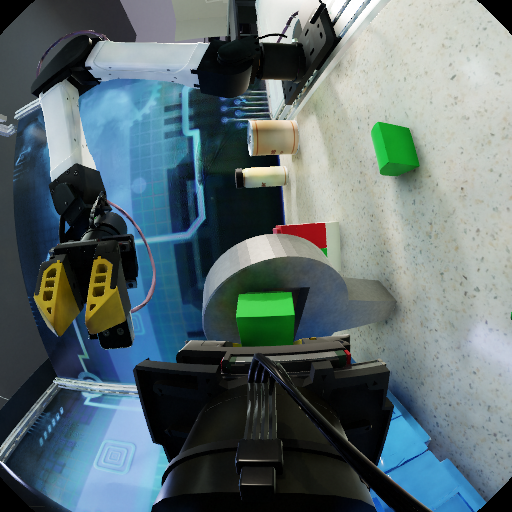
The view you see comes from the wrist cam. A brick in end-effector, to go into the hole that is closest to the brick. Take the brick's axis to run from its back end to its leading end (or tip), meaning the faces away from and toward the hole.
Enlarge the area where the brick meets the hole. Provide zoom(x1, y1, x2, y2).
zoom(210, 250, 360, 400)
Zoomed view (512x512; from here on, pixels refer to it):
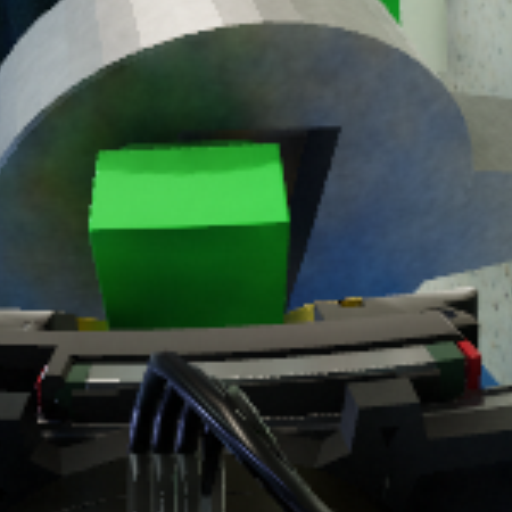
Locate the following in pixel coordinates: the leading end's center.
(195, 248)
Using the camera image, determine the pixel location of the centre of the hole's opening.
(236, 248)
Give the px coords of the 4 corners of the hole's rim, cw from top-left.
(179, 130), (341, 126), (279, 334), (148, 344)
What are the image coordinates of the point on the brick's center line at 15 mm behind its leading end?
(196, 305)
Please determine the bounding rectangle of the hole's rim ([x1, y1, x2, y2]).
[148, 126, 341, 344]
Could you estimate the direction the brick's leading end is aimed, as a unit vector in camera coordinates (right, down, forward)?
[0.02, -0.53, 0.85]
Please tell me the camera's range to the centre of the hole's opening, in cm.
17.2 cm
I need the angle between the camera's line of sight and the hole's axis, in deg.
48 degrees
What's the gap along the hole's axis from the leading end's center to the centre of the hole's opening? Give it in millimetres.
3 mm
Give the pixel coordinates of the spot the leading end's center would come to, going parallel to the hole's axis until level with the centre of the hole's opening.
(193, 237)
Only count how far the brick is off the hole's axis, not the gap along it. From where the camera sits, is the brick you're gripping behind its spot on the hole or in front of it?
In front
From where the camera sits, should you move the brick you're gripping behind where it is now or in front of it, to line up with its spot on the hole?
Behind
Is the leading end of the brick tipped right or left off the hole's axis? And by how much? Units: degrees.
Right, 10 degrees
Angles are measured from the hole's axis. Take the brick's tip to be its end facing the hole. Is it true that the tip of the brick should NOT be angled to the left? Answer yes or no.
no
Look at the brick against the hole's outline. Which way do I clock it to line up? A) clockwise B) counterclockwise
A
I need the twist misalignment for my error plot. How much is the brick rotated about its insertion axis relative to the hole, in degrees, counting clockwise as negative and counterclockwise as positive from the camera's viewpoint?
10°
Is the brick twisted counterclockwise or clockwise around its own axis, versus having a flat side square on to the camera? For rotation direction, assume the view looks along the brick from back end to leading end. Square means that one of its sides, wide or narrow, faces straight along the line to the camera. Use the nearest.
Counterclockwise
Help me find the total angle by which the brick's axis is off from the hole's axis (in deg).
10 degrees
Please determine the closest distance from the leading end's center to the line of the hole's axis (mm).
11 mm
